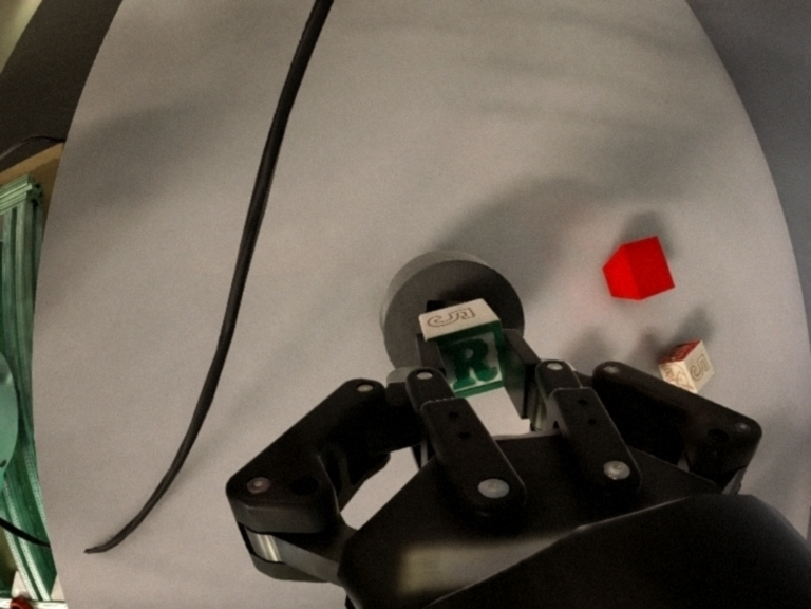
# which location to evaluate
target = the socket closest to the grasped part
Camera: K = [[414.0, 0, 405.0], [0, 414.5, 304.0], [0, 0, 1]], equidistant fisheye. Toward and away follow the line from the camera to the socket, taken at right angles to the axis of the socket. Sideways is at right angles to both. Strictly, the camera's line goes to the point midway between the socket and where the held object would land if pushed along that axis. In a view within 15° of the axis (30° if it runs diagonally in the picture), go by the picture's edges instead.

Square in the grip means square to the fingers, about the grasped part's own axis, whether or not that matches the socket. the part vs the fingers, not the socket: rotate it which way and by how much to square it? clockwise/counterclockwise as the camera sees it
clockwise, 13°
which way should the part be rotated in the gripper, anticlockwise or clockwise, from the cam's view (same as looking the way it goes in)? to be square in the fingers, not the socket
clockwise
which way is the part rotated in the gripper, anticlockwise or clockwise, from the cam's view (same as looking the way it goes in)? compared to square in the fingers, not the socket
anticlockwise
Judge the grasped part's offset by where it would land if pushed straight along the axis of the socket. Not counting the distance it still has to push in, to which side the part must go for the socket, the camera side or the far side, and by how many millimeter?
To the far side, 3 mm.
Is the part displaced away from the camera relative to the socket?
No
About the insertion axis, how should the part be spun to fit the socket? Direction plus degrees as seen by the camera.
CW 18°
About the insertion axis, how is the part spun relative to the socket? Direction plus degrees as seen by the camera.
CCW 18°
